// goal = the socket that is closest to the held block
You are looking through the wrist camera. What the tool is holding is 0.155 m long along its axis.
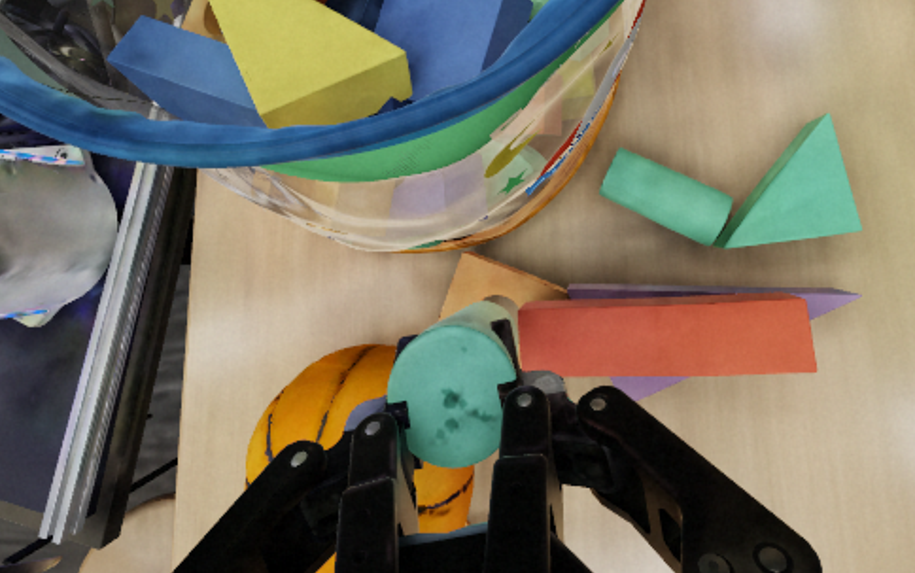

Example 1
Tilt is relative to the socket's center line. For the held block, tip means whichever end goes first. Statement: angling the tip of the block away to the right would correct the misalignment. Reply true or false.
true
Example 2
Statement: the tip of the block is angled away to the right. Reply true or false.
false
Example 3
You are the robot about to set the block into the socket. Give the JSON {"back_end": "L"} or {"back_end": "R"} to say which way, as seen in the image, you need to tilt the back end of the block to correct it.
{"back_end": "L"}
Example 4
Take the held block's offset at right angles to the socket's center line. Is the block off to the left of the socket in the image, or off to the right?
It's off to the right.
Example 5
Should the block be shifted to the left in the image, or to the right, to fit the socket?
It should be shifted to the left.
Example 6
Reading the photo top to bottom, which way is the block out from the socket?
Toward the top
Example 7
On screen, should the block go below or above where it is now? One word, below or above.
below
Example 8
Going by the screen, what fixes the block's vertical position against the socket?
Bring it lower
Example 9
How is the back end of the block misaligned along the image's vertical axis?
Tilted up
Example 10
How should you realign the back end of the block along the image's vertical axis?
Tilt it down
